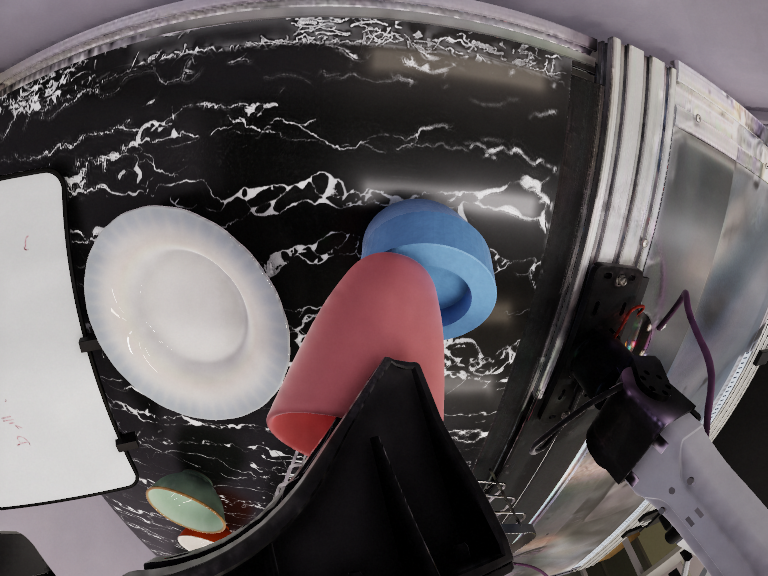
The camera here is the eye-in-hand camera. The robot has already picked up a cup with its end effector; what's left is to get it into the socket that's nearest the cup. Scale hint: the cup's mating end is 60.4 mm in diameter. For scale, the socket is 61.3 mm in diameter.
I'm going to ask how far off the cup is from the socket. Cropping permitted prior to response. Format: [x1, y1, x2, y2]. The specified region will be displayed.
[210, 220, 460, 470]
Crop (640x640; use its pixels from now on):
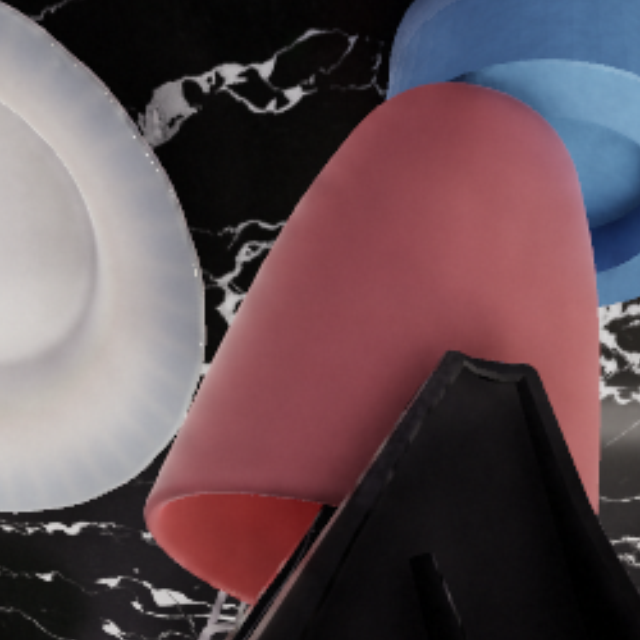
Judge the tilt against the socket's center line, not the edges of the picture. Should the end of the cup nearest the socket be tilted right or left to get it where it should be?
left
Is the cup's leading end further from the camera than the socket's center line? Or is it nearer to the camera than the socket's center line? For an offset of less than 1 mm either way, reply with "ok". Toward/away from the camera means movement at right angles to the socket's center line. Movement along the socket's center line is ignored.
Nearer
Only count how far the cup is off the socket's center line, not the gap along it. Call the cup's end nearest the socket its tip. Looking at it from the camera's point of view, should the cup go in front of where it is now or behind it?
behind
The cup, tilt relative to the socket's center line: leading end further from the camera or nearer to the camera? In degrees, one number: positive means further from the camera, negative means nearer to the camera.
1
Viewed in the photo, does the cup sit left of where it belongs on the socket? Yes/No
Yes
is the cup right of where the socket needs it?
no
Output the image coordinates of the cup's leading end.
(465, 160)
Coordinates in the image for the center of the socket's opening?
(551, 206)
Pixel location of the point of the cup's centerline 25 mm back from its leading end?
(447, 238)
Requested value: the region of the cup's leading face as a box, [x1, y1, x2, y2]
[364, 78, 570, 231]
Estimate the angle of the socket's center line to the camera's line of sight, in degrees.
48
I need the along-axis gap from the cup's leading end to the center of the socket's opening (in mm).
1.9
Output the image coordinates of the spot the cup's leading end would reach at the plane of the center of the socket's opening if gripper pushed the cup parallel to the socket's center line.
(466, 155)
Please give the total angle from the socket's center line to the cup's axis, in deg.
5
